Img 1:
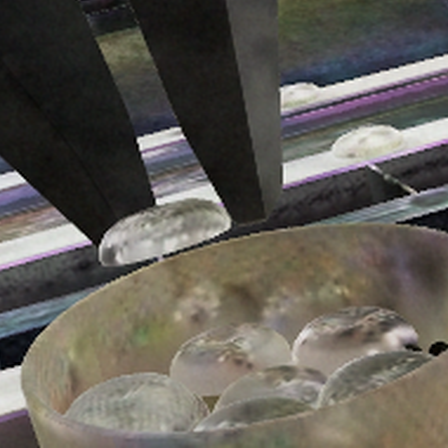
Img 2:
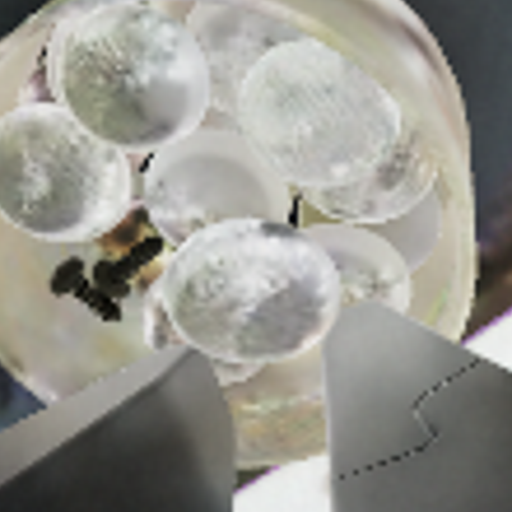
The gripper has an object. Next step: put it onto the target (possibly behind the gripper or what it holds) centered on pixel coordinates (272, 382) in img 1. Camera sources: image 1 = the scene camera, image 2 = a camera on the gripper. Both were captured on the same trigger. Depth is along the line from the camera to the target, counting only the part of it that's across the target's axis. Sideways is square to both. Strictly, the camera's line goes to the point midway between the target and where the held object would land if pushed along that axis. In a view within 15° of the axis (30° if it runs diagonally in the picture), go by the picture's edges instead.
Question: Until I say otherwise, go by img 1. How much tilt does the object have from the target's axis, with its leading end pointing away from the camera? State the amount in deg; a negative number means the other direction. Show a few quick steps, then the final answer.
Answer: Leading end at [167, 245]
10 mm back along its center line: [141, 160]
If it were straight, that would be at [146, 161]
The difference has a component of 3.9 px further from the camera
At about 2.07 px/mm, that's 3.9 / 2.07 = 1.9 mm
Its back end leans asin(1.9 / 10) = 11° that way, so its leading end points nearer to the camera
Final answer: -11
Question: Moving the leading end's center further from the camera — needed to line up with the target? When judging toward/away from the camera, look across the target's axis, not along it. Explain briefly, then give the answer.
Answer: Img 1: leading end at [167, 245], target at [272, 382]
Img 2: leading end at [251, 286], target at [209, 212]
Let g be the gap along the axis, d the offset away from img 1's camera, and s the offset to the right in img 1
s ≈ -7.9 mm
In img 1 it looks 17.1 mm out along the axis: 0.91 g + 0.42 d + 0.01 s = 17.1
In img 2 it looks 6.0 mm across the axis (right is positive): 0.86 d - 0.5 s = 6.0
Solving: g = 17.8 mm, d = 2.4 mm
Final answer: No
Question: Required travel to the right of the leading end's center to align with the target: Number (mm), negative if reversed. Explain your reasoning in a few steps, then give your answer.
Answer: Leading end at [167, 245], target at [272, 382]
Gap along the axis ≈ 17.9 mm
Pushed straight on, it lands at [202, 390]
Its miss has a component of 69.2 px to the left
Scale that way ≈ 8.7 px/mm
Offset = 69.2 / 8.7 = 8.0 mm
Final answer: 8.0
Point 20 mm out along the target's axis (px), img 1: [232, 216]
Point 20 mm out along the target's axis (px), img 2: [162, 319]
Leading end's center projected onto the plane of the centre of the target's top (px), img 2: [283, 192]
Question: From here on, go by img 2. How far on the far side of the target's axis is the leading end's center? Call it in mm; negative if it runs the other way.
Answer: -5.4
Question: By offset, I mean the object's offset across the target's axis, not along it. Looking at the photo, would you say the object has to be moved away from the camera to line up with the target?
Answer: Yes
